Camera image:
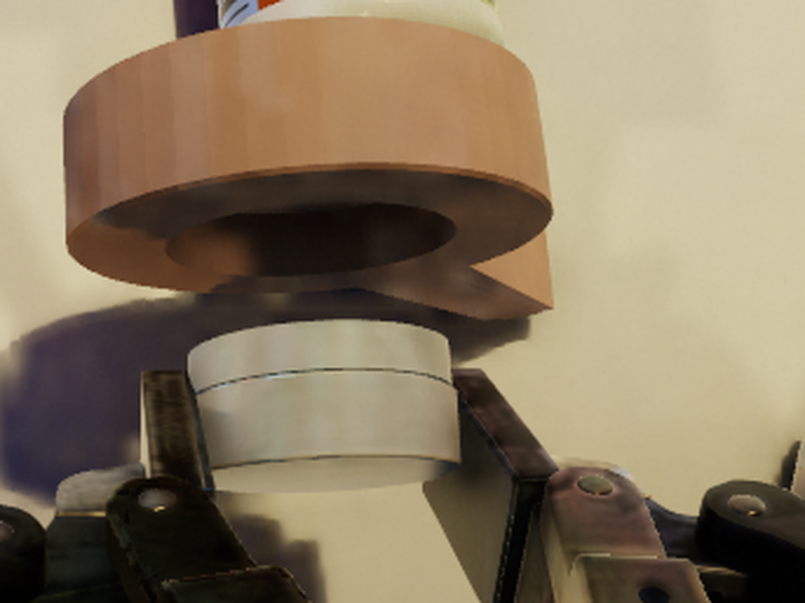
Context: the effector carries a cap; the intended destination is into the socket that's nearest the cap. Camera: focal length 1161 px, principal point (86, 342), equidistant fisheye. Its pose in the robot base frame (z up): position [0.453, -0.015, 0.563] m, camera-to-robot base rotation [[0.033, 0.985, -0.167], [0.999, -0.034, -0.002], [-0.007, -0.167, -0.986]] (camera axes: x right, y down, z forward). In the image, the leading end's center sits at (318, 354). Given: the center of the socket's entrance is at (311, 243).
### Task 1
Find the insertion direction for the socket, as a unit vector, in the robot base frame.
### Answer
[-1.00, 0.00, 0.00]
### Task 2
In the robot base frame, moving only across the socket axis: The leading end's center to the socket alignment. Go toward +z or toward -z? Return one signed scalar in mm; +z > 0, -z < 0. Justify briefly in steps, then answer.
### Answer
Move to the right ≈ 0.1 mm, along [0.00, 0.98, 0.20]
Move away from the viewer ≈ -0.1 mm, along [0.00, 0.20, -0.98]
z: 0.1 × 0.2 + -0.1 × -0.98 = 0.1 mm
=> +0.1
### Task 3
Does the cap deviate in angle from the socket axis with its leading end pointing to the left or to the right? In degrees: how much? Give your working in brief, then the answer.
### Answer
Leading end at (318, 354)
10 mm back along its center line: (321, 422)
If it were straight, that would be at (322, 423)
The difference has a component of 0.8 px to the left
At about 6.98 px/mm, that's 0.8 / 6.98 = 0.1 mm
Its tail end leans asin(0.1 / 10) = 1° that way, so its leading end points to the right
=> right, 1 deg
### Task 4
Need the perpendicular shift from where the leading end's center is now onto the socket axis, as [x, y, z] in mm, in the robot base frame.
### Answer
[0.0, 0.1, 0.1]
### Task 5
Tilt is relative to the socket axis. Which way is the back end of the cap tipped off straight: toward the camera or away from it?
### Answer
The back end is tipped toward the camera.
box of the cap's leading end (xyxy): [188, 320, 448, 382]
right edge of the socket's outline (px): (455, 233)
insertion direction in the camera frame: [-0.03, -0.99, 0.17]
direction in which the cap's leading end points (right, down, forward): [-0.01, -0.97, 0.24]
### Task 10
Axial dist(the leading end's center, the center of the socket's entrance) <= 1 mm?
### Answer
no
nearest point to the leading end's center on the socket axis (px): (318, 354)
